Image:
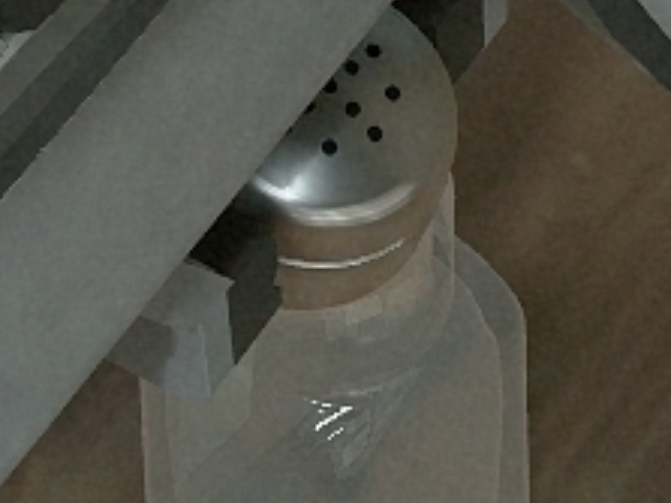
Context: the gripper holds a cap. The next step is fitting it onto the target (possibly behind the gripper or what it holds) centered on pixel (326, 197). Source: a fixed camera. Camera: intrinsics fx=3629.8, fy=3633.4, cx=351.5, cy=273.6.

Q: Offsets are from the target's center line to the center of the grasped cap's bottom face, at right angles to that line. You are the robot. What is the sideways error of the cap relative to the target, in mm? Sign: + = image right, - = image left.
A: -4 mm
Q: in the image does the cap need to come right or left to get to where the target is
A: right
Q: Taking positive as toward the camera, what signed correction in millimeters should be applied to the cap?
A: -9 mm
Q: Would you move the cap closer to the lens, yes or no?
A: No
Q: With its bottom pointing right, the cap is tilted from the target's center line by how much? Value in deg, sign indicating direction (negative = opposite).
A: -12.2
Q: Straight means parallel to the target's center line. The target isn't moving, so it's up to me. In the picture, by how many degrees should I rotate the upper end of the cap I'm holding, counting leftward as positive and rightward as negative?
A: 12.2°
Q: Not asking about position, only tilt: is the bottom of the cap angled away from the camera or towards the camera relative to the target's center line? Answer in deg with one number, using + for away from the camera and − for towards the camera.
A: +9.0
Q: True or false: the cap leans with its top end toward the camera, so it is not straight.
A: True
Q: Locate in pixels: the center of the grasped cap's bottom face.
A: [290, 176]
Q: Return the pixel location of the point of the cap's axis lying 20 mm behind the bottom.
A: [325, 96]
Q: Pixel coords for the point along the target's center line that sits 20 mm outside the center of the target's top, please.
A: [322, 98]
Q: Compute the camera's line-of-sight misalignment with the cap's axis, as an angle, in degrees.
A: 27.9°
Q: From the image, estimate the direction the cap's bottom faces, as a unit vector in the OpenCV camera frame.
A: [-0.20, 0.40, 0.89]
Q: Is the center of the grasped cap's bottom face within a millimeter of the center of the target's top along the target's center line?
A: No
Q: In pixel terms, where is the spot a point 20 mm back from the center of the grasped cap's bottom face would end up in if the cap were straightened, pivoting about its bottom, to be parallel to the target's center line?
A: [284, 71]
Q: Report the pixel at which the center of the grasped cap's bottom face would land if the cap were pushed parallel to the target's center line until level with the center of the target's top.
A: [294, 264]
